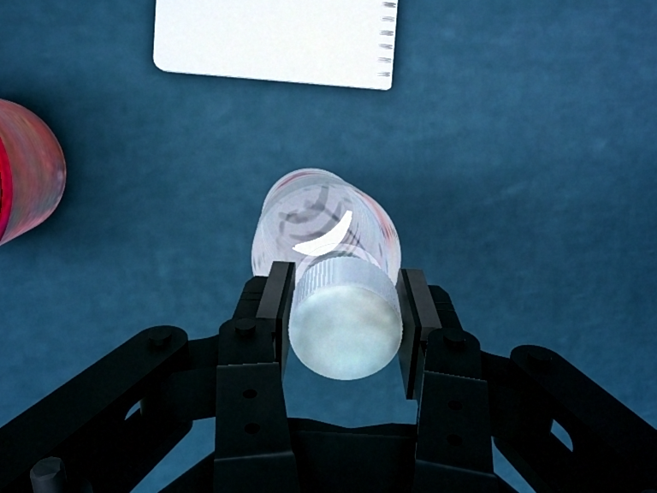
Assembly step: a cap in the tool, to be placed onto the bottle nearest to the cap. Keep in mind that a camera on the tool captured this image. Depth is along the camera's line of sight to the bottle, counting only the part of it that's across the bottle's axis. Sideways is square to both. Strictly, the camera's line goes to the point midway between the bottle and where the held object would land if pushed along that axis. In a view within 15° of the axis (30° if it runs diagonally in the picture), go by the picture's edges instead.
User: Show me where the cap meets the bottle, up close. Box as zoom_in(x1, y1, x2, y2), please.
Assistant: zoom_in(230, 190, 440, 400)
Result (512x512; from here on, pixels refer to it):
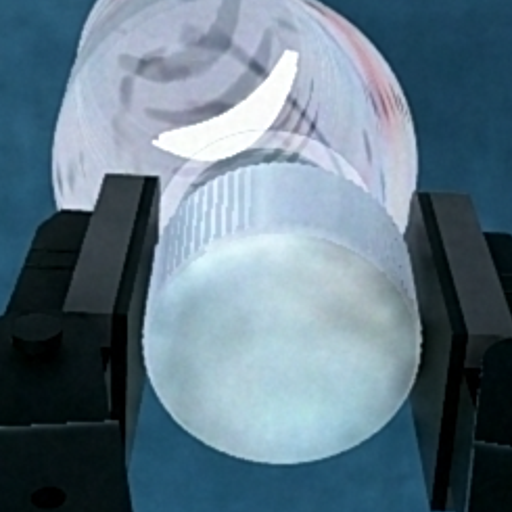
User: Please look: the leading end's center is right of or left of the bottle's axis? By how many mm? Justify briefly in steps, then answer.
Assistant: Leading end at [281, 278], bottle at [266, 245]
Gap along the axis ≈ 15.3 mm
Pushed straight on, it lands at [268, 246]
Its miss has a component of 1.9 px right
Scale that way ≈ 7.26 px/mm
Offset = 1.9 / 7.26 = 0.3 mm
Final answer: 0.3 mm right
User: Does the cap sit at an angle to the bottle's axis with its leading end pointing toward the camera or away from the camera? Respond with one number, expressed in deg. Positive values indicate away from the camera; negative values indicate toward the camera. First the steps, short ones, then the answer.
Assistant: Leading end at [281, 278]
10 mm back along its center line: [281, 319]
If it were straight, that would be at [290, 302]
The difference has a component of 13.1 px away from the camera
At about 7.95 px/mm, that's 13.1 / 7.95 = 1.6 mm
Its back end leans asin(1.6 / 10) = 9° that way, so its leading end points toward the camera
Final answer: -9
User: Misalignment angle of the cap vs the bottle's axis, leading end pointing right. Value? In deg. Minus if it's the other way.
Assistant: 10
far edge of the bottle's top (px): [306, 348]
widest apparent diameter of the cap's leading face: 259 px
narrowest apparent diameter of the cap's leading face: 226 px
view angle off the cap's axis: 29 deg
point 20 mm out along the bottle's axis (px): [282, 288]
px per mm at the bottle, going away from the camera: 7.0
